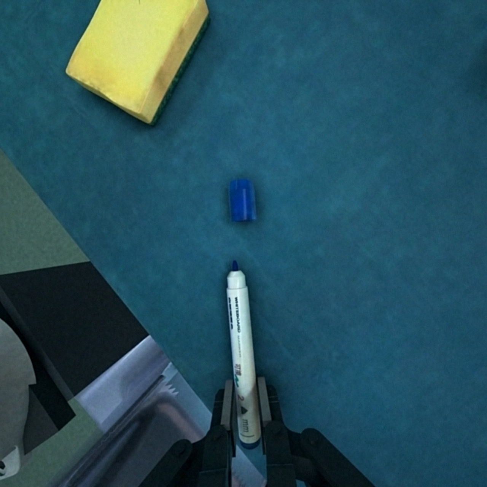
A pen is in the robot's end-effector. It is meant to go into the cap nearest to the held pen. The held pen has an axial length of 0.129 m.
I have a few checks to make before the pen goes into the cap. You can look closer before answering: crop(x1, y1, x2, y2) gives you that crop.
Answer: crop(190, 180, 310, 300)
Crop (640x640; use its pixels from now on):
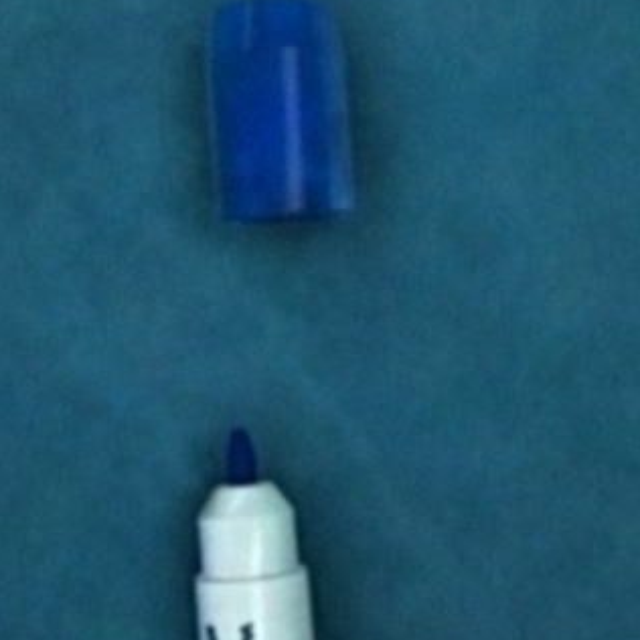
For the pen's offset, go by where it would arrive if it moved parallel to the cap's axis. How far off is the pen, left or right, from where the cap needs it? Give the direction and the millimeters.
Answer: 9.0 mm left
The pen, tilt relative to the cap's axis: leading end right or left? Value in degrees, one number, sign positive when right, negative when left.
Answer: -1
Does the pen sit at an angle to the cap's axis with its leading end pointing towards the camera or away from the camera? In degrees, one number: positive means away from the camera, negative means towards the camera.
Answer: 6
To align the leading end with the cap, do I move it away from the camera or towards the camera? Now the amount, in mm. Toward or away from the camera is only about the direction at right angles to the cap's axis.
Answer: Can't tell exactly from this view: probably between 17.0 mm towards and 3.0 mm away. I'd look again from closer, or from another side.
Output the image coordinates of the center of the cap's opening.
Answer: [286, 219]
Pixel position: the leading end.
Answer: [238, 428]
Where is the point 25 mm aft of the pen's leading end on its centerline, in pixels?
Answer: [253, 607]
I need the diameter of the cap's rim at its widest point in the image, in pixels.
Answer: 98 px
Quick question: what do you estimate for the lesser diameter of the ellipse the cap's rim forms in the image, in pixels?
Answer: 5 px
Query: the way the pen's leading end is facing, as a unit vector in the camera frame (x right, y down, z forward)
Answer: [-0.09, -0.99, 0.06]
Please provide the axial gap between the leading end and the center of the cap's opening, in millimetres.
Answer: 28.8 mm
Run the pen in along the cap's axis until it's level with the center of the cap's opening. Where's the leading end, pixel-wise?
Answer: [222, 223]
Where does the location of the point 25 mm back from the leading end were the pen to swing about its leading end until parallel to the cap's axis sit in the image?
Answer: [251, 603]
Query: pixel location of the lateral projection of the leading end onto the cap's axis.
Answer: [301, 422]
